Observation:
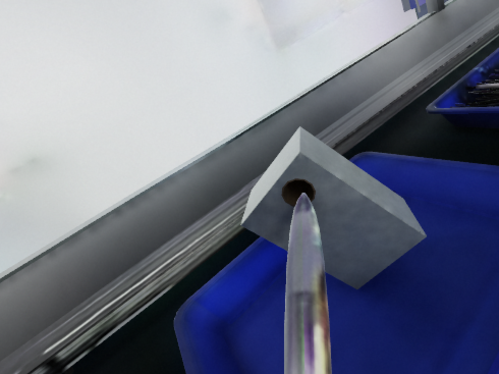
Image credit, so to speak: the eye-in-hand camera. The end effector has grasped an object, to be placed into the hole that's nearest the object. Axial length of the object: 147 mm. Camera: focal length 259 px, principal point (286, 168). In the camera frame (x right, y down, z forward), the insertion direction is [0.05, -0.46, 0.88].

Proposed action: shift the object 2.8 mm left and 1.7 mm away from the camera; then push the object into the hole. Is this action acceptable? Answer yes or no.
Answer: No. Swing the object's back end 3 degrees towards the camera, pivoting on its leading end. Then make that move, and push it straight in.
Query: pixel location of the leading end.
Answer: (303, 193)
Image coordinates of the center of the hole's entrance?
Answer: (298, 193)
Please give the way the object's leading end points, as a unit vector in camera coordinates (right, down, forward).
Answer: [0.04, -0.51, 0.86]
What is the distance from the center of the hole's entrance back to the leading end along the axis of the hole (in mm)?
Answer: 3.3
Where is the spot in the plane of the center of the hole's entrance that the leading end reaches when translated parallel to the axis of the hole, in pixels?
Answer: (303, 190)
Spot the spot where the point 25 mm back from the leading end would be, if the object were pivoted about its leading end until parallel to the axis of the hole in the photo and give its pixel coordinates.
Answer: (304, 225)
